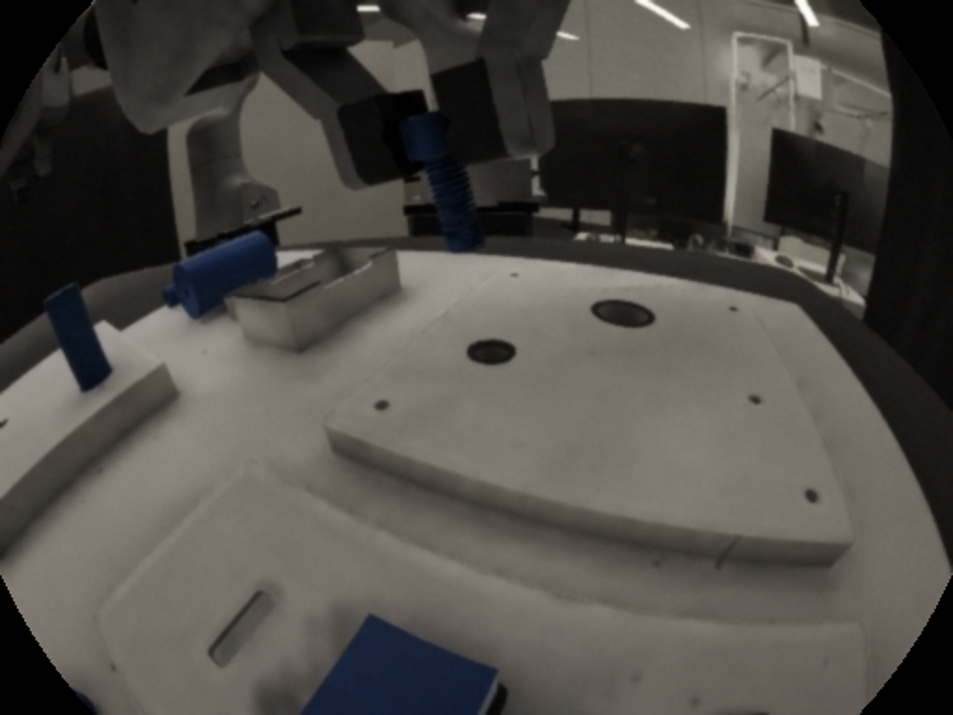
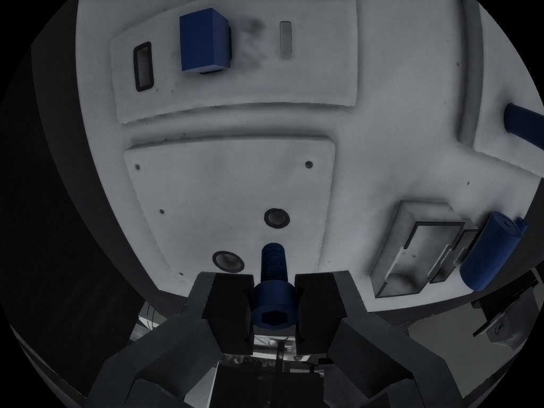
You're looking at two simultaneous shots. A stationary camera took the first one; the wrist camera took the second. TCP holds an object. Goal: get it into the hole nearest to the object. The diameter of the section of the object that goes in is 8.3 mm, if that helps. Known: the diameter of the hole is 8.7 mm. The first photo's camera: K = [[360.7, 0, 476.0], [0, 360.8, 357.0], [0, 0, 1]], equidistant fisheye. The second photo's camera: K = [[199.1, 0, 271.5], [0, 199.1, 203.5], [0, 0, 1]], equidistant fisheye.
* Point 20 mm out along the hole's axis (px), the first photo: (488, 277)
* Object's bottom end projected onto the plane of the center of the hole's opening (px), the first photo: (473, 364)
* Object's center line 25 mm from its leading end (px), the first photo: (436, 131)
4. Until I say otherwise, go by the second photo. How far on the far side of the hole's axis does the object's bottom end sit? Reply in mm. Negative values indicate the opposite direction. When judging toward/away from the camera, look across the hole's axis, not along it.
-7.5
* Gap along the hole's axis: 28.8 mm
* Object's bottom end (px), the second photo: (273, 250)
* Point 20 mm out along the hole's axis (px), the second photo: (272, 247)
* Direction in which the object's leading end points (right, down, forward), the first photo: [0.22, 0.78, 0.58]
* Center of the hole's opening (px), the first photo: (491, 351)
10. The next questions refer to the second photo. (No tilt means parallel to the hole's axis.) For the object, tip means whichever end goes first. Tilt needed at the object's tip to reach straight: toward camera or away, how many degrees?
Toward, 10°
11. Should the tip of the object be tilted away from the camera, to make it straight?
No
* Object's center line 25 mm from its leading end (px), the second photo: (274, 307)
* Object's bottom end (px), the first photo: (467, 247)
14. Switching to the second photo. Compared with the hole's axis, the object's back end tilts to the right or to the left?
Right
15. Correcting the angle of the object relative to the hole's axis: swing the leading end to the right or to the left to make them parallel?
Right
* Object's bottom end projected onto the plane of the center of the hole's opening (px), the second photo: (280, 206)
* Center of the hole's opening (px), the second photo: (276, 218)
